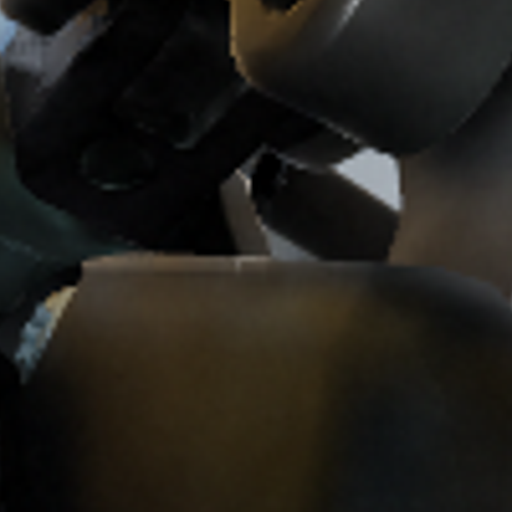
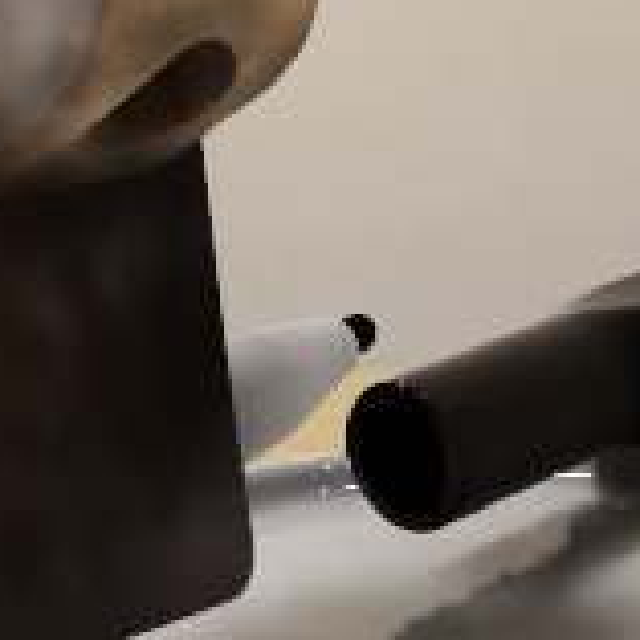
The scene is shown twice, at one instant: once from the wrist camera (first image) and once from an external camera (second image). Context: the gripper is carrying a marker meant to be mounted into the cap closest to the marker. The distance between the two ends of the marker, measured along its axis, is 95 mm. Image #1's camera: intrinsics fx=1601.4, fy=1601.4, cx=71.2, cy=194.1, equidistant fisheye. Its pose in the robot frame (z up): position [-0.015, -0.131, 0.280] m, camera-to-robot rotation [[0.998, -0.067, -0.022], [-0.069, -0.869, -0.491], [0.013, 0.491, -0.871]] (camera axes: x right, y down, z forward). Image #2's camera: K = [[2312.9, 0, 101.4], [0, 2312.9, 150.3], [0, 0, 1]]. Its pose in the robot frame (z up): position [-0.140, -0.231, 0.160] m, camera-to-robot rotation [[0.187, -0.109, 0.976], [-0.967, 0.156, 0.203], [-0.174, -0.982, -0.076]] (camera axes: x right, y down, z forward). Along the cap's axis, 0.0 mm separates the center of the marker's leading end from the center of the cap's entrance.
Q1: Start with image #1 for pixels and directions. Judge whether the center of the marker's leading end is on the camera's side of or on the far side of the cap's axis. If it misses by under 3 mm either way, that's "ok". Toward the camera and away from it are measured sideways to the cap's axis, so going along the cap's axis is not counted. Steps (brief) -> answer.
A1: Image #1: leading end at [273, 214], cap at [263, 175]
Image #2: leading end at [375, 323], cap at [401, 458]
Let g be the gap along the axis, d the offset away from image #1's camera, and s the offset downward in image #1
s ≈ 3.0 mm
In image #1 it looks -3.0 mm out along the axis: 0.93 g + 0.37 d = -3.0
In image #2 it looks -8.3 mm across the axis (down is positive): 1.0 d - 0.03 s = -8.3
Solving: g = 0.0 mm, d = -8.2 mm
=> Camera's side

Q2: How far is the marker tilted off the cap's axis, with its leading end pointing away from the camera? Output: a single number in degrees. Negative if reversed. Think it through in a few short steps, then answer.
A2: Leading end at [273, 214]
10 mm back along its center line: [193, 168]
If it were straight, that would be at [197, 167]
The difference has a component of 3.5 px away from the camera
At about 3.21 px/mm, that's 3.5 / 3.21 = 1.1 mm
Its rear end leans asin(1.1 / 10) = 6° that way, so its leading end points towards the camera
=> -6

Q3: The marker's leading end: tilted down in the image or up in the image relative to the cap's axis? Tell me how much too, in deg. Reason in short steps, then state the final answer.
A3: Leading end at [273, 214]
10 mm back along its center line: [193, 168]
If it were straight, that would be at [197, 167]
The difference has a component of 3.0 px down in the image
At about 9.63 px/mm, that's 3.0 / 9.63 = 0.3 mm
Its rear end leans asin(0.3 / 10) = 2° that way, so its leading end points up in the image
=> Up, 2 deg
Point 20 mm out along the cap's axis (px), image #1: [115, 83]
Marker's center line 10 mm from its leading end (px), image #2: [275, 377]
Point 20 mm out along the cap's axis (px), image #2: [170, 555]
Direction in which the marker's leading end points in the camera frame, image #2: [0.68, -0.27, 0.68]
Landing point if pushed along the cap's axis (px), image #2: [376, 322]
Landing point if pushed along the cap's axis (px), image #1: [273, 214]
